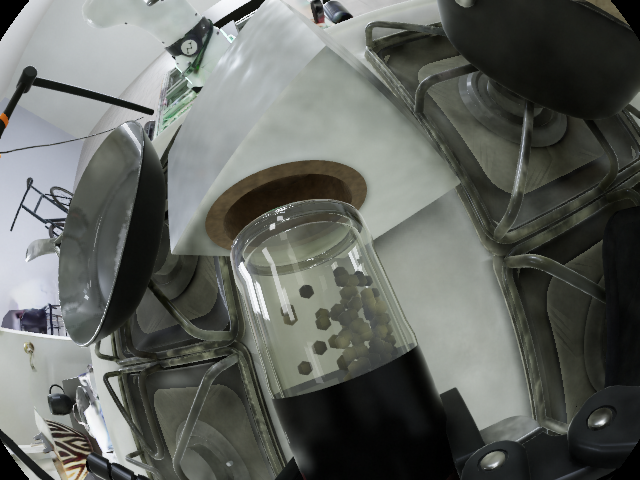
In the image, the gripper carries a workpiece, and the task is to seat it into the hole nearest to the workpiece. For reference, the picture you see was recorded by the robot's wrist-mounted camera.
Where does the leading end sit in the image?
[296, 236]
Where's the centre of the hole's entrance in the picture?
[290, 216]
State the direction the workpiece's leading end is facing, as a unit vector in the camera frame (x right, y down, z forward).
[-0.34, -0.85, 0.41]
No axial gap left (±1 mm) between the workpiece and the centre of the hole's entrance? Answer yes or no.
No
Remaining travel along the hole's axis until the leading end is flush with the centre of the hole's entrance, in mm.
10.2 mm
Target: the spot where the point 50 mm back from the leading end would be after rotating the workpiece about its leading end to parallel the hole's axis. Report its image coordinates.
[350, 387]
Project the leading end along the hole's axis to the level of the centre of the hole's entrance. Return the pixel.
[288, 210]
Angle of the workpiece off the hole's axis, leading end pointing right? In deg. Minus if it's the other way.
-1
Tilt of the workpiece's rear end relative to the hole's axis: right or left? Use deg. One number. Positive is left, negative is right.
-1
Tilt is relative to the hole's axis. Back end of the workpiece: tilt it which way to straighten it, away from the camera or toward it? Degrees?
Away from the camera, 3°
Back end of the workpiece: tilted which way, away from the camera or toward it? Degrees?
Toward the camera, 3°
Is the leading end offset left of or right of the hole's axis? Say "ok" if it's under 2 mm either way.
ok
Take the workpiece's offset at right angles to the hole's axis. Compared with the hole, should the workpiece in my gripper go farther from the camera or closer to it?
It should go farther from the camera.
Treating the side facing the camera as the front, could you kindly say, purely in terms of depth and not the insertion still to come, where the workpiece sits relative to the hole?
In front of it
